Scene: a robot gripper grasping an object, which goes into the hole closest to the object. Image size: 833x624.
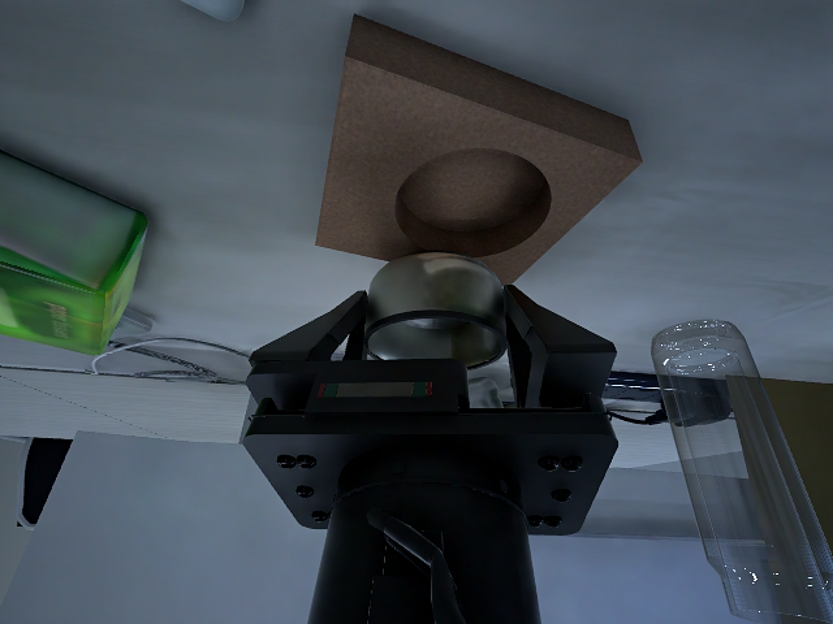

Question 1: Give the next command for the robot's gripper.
Shift the object 18.2 mm to the right and 38.8 mm toward the viewer. Then push it straight in.
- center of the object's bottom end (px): [435, 284]
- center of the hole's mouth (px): [470, 212]
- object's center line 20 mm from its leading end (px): [434, 317]
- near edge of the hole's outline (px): [474, 148]
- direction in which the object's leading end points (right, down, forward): [0.04, -0.88, 0.48]
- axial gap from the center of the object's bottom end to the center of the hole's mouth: 15.1 mm
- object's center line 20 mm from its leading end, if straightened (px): [434, 317]
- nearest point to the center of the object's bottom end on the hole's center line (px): [472, 238]
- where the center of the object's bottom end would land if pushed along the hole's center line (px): [435, 261]
